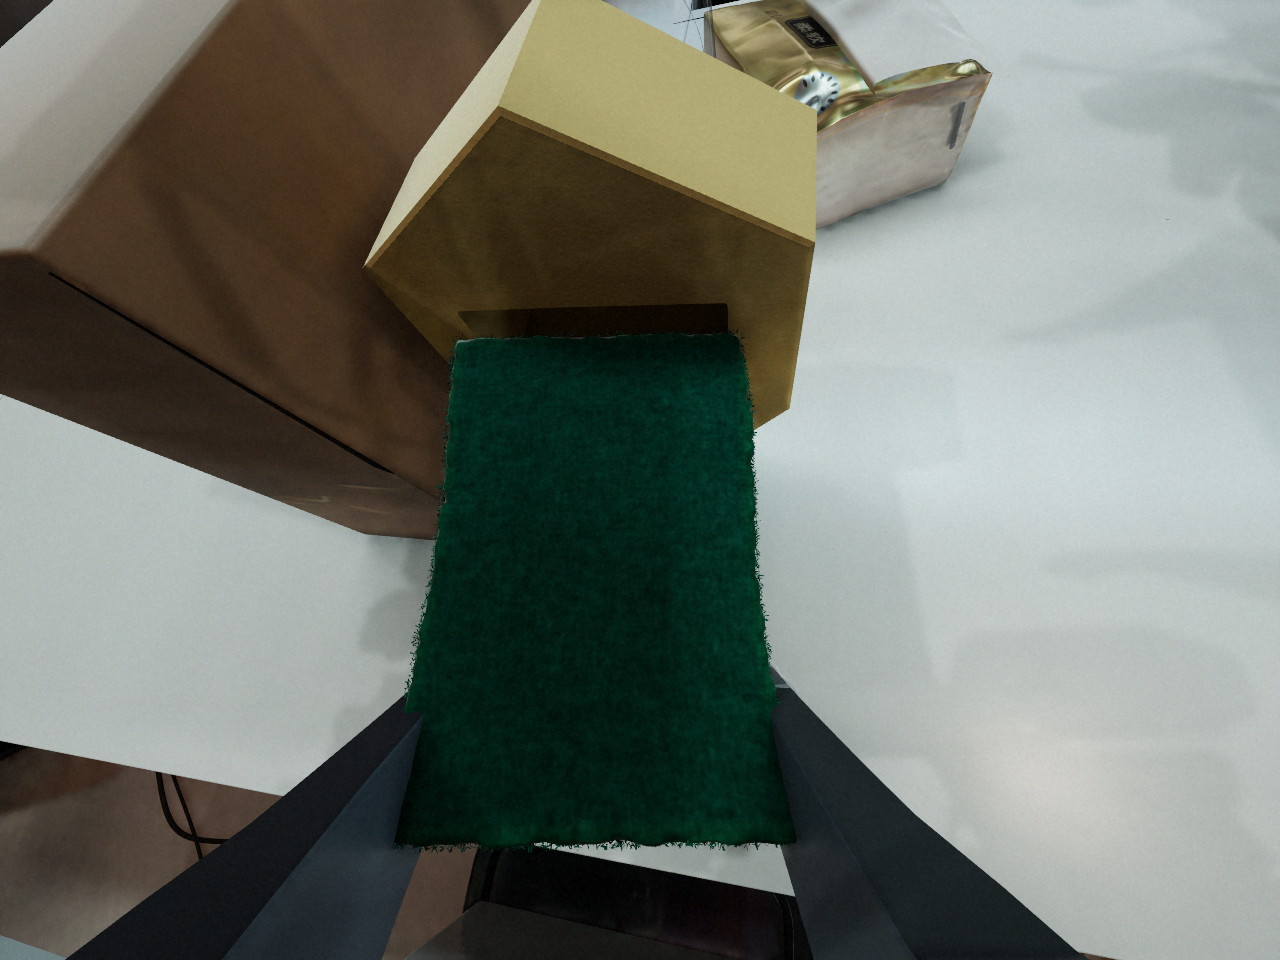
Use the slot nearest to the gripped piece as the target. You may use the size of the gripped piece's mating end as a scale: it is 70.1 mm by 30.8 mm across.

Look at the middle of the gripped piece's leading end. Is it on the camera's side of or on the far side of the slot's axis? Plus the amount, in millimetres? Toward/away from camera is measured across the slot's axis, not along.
4 mm to the camera's side
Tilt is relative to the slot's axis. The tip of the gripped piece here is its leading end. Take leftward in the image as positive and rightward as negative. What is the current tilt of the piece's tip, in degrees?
9°
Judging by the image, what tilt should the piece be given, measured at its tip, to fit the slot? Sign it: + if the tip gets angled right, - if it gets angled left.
9°
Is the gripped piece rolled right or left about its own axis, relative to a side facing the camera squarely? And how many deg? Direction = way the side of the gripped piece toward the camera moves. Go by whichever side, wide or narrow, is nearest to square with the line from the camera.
6 deg left
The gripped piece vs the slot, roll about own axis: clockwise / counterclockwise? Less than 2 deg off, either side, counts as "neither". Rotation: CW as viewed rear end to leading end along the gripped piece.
Clockwise
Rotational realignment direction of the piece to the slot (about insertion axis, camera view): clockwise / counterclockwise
counterclockwise
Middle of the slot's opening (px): (599, 348)
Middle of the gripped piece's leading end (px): (602, 365)
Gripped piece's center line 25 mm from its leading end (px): (601, 450)
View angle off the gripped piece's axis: 55 deg
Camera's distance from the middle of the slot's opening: 13.9 cm
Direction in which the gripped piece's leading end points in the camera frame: [-0.01, -0.93, 0.37]
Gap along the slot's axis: 8 mm
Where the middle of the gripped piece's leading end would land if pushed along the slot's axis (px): (607, 341)
